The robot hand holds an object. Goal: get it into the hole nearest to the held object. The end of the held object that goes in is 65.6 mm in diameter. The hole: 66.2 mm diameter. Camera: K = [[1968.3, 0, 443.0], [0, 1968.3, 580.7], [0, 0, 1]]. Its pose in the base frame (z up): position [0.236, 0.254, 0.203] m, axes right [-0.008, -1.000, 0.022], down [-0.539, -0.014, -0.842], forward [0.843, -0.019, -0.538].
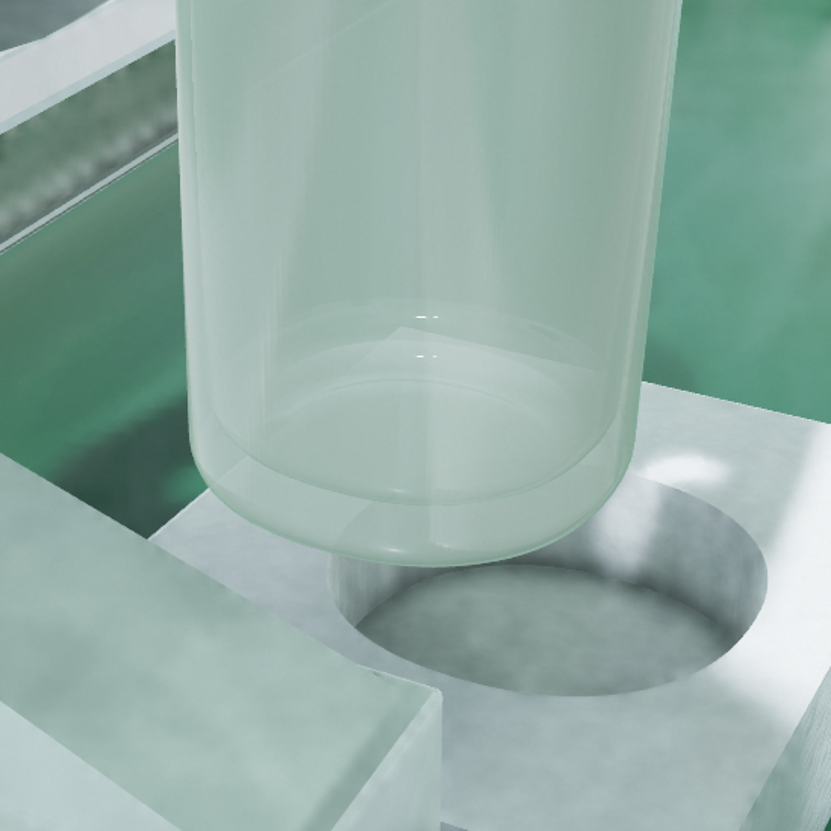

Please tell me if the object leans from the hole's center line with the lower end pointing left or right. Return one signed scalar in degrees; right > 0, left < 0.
-1
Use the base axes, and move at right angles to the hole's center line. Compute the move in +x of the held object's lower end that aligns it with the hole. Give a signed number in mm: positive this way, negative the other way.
-7.3
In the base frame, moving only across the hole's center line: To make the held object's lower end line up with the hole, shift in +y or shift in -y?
-y
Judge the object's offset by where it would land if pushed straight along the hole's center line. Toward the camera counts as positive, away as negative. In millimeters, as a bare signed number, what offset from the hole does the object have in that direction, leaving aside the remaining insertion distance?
-6.4
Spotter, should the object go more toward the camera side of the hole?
Yes
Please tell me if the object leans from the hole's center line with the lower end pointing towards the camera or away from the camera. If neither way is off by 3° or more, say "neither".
neither
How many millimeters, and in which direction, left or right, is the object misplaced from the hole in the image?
21.2 mm, left
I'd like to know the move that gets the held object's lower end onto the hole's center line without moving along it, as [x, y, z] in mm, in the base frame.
[-7.3, -20.9, 0.0]
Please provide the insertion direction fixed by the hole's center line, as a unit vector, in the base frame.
[0.00, 0.00, -1.00]
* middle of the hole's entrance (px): (547,566)
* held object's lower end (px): (413,457)
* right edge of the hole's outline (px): (770,575)
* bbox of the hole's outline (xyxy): [327, 459, 768, 695]
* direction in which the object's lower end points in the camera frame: [-0.04, 0.84, 0.55]
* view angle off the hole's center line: 58°
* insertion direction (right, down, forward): [-0.02, 0.84, 0.54]
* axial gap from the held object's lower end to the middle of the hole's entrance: 14.6 mm
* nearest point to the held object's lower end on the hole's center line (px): (552,483)
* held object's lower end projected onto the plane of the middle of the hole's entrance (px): (411,539)
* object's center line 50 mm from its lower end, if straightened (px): (418,142)
